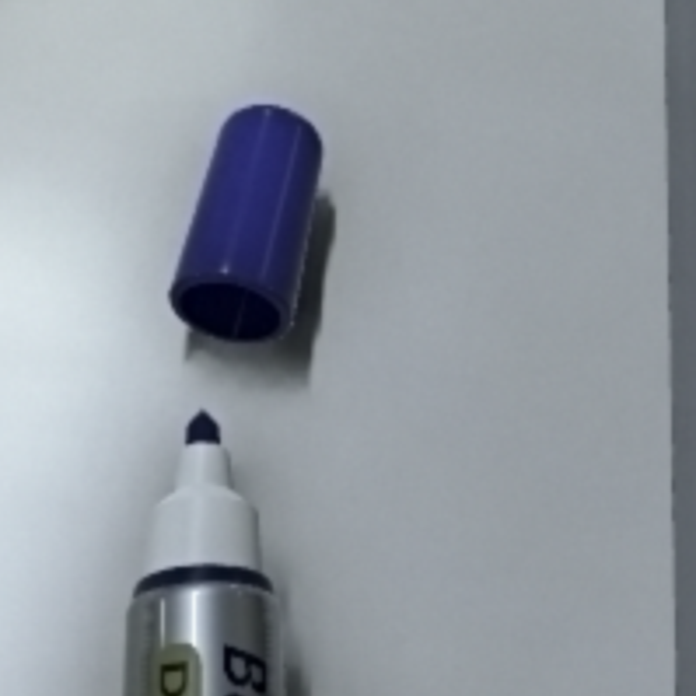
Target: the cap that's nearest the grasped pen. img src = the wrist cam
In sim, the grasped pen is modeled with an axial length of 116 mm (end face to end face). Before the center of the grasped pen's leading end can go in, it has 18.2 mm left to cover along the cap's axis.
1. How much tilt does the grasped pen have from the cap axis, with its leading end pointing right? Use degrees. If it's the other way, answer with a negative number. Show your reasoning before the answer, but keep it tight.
Leading end at [202, 407]
30 mm back along its center line: [203, 626]
If it were straight, that would be at [148, 622]
The difference has a component of 54.1 px right
At about 8.2 px/mm, that's 54.1 / 8.2 = 6.6 mm
Its rear end leans asin(6.6 / 30) = 13° that way, so its leading end points left
So: -13

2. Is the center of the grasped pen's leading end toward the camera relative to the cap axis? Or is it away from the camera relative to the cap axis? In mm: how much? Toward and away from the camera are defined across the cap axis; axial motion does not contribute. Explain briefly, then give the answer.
Leading end at [202, 407], cap at [230, 312]
Gap along the axis ≈ 18.2 mm
Pushed straight in, it lands at [229, 297]
Its miss has a component of 13.7 px toward the camera
Scale that way ≈ 3.56 px/mm
Offset = 13.7 / 3.56 = 3.8 mm
So: Toward, 3.8 mm
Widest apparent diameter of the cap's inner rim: 102 px
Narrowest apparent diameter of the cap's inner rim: 53 px
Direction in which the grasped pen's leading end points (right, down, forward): [-0.06, -0.85, 0.53]
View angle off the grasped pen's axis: 63 degrees
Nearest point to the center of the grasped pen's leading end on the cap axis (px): [203, 419]
